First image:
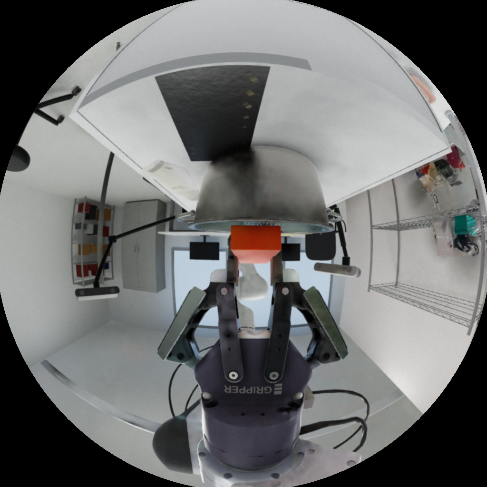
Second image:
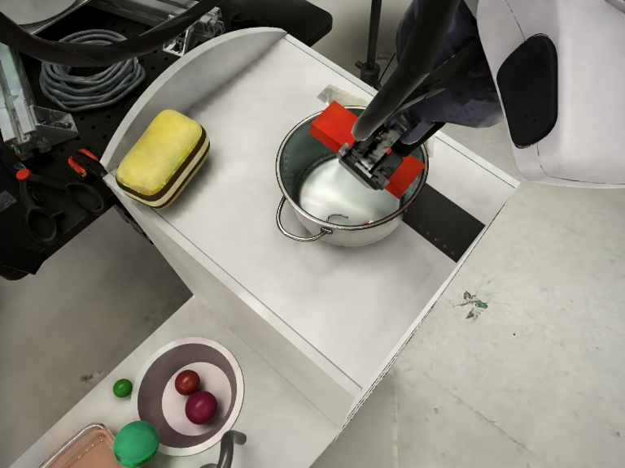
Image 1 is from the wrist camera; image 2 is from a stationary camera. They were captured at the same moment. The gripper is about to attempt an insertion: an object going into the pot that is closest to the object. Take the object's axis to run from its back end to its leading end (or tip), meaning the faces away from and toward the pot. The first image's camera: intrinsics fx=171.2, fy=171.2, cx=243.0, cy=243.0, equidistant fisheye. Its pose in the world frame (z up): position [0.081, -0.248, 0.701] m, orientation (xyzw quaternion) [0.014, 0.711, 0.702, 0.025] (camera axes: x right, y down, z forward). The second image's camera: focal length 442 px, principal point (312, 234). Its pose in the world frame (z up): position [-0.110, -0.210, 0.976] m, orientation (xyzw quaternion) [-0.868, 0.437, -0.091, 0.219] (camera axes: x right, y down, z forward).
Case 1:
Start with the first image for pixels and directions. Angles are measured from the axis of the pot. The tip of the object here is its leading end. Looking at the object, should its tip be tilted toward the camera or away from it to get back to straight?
toward

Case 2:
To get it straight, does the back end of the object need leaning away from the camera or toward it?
Away from the camera

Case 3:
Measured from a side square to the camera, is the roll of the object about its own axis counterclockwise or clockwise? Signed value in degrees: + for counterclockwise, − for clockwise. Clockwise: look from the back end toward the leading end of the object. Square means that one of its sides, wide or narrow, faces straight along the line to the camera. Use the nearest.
-1

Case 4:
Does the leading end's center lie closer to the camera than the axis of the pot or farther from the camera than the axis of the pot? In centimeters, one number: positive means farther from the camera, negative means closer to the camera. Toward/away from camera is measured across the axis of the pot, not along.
-0.7

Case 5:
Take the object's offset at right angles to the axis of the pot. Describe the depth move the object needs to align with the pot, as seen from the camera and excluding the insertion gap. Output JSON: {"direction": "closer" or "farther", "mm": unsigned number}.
{"direction": "farther", "mm": 7}
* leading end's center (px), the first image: (254, 241)
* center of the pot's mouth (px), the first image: (261, 229)
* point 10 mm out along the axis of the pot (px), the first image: (261, 241)
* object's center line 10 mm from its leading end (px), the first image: (254, 253)
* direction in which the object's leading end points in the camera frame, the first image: [0.02, -0.98, 0.20]
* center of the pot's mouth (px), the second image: (352, 162)
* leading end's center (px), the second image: (364, 153)
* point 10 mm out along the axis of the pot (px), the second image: (352, 154)
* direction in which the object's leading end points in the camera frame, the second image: [-0.12, 0.35, 0.93]
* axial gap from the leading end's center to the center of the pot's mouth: 1.0 cm
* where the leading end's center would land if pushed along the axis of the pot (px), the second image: (363, 161)
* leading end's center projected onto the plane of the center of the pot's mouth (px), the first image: (254, 228)
